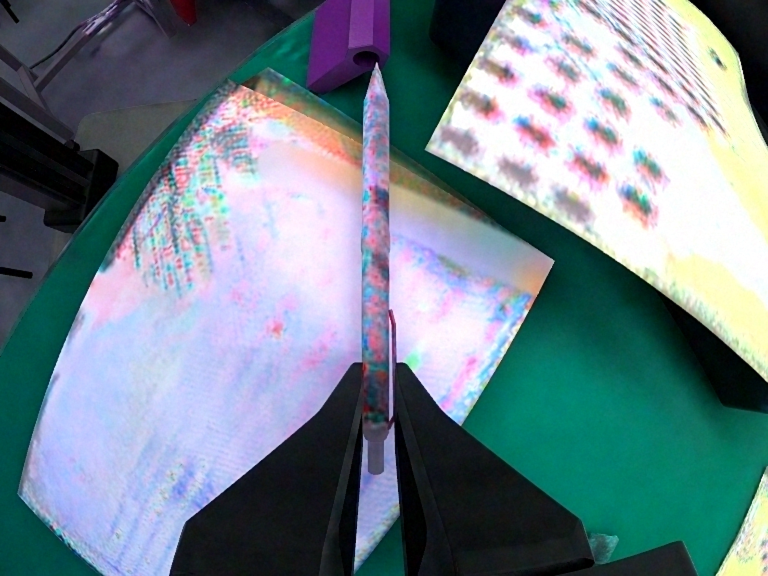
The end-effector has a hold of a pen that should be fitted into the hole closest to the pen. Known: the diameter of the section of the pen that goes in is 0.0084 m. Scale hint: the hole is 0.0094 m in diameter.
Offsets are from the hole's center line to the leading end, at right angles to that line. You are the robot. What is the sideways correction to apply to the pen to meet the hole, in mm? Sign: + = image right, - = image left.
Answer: -3.6 mm
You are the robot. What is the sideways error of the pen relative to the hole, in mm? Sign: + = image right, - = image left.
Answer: +3.6 mm
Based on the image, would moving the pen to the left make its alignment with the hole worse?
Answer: No
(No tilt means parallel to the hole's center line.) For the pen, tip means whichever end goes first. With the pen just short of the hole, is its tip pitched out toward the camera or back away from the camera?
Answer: Out toward the camera
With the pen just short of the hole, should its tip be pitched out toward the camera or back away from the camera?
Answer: Back away from the camera
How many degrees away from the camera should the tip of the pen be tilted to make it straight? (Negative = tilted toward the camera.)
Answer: 4°
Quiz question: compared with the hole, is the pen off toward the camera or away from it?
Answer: Toward it
